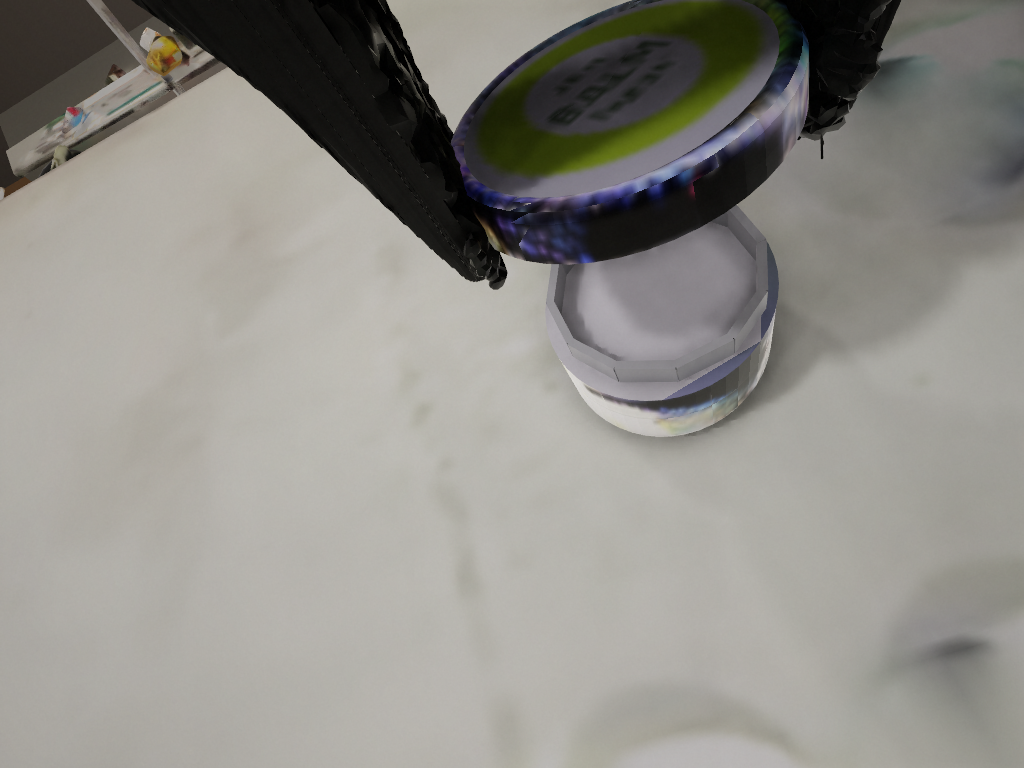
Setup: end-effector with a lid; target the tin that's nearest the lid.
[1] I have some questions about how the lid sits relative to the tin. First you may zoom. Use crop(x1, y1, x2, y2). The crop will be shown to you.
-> crop(300, 0, 920, 620)
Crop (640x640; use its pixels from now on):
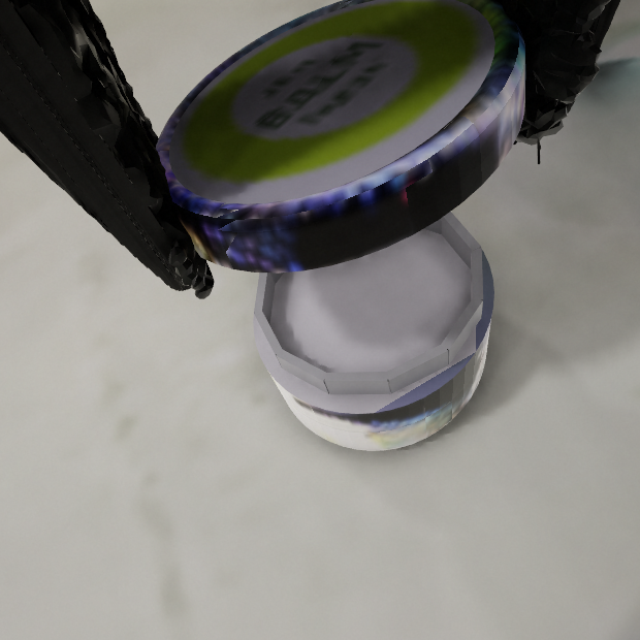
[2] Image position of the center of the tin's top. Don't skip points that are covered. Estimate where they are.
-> (362, 281)
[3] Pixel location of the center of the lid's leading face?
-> (331, 144)
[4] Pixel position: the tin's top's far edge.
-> (344, 198)
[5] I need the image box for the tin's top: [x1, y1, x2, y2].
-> [255, 194, 483, 381]
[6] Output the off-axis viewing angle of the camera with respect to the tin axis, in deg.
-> 35.9
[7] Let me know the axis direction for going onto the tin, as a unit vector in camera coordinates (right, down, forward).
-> [0.34, 0.41, 0.85]
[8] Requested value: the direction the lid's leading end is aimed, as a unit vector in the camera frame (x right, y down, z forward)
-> [0.37, 0.56, 0.74]
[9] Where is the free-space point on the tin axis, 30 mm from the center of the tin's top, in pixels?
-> (329, 127)
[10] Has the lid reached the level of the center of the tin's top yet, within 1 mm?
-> No
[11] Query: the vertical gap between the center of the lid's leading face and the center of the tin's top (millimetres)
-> 27.4
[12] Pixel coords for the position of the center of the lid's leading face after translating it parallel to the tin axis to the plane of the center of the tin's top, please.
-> (360, 280)
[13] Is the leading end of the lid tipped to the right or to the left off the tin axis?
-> Right
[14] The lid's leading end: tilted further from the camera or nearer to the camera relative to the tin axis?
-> Nearer
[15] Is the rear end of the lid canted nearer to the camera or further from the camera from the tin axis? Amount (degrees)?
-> 10.9° further
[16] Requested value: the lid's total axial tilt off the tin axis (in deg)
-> 11.0
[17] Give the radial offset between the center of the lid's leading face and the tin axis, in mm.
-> 0.3
